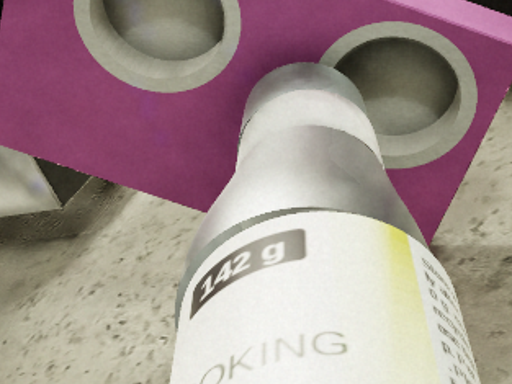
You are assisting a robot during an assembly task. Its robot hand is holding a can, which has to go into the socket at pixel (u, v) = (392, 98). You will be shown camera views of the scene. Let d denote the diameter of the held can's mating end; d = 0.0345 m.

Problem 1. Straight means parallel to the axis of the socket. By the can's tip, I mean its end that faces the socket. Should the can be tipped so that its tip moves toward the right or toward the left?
Its tip should move toward the right.
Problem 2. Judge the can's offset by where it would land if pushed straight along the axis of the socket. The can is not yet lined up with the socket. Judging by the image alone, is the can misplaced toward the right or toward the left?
Toward the left
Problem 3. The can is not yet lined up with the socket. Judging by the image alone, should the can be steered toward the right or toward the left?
Toward the right
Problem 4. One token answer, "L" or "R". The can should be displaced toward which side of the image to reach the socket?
R
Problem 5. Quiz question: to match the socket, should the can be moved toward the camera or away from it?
Toward it
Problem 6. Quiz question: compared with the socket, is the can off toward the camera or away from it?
Away from it
